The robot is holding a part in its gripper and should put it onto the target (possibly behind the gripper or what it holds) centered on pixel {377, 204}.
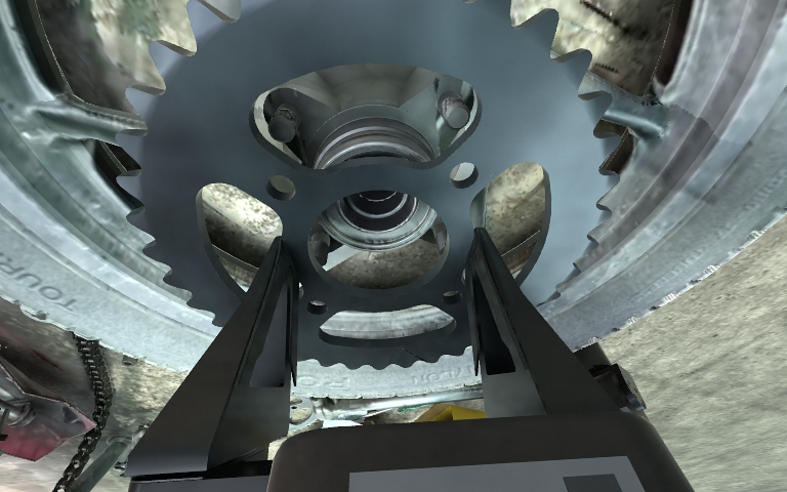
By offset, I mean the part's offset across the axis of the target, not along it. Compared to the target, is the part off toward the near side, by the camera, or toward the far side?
Toward the far side, 14.4 mm.
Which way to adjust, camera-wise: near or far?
Near.
